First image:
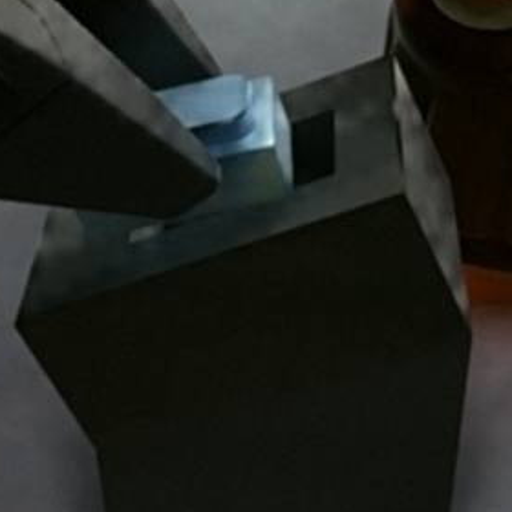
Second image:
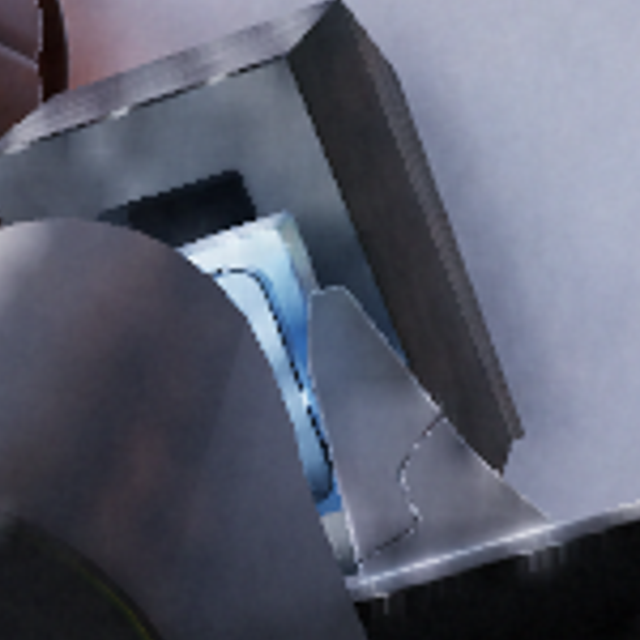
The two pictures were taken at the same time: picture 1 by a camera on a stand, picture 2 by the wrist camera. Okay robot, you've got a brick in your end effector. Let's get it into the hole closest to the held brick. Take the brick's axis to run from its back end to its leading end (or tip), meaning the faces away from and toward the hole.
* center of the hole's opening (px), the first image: [233, 174]
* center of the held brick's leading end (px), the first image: [190, 181]
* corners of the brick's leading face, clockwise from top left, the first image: [95, 167], [290, 124], [293, 196], [86, 240]
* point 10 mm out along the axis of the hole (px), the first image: [206, 124]
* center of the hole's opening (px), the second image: [221, 325]
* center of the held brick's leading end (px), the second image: [272, 364]
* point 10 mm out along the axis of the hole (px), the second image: [197, 360]
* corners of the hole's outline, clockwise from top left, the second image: [93, 214], [237, 167], [348, 433], [207, 471]
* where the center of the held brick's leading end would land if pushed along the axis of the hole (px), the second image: [282, 346]
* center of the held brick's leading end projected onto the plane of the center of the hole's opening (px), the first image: [203, 205]

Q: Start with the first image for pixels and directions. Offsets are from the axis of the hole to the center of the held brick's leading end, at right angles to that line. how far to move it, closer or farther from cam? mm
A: farther, 4.0 mm

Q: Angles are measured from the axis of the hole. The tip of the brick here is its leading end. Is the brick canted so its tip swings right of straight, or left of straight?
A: Left

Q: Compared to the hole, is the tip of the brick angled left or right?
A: Left.

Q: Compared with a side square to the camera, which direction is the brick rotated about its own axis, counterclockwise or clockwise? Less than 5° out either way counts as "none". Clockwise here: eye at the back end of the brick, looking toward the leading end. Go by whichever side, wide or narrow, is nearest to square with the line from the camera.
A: clockwise

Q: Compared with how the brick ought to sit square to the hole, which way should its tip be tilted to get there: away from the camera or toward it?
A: Toward it

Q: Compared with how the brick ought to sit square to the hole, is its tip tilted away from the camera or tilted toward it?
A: Away from the camera

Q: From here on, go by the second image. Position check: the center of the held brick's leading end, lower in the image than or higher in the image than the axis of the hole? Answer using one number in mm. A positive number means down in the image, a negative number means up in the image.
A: 2.1

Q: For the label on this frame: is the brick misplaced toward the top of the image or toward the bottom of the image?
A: Bottom

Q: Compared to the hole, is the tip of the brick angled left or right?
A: Left.
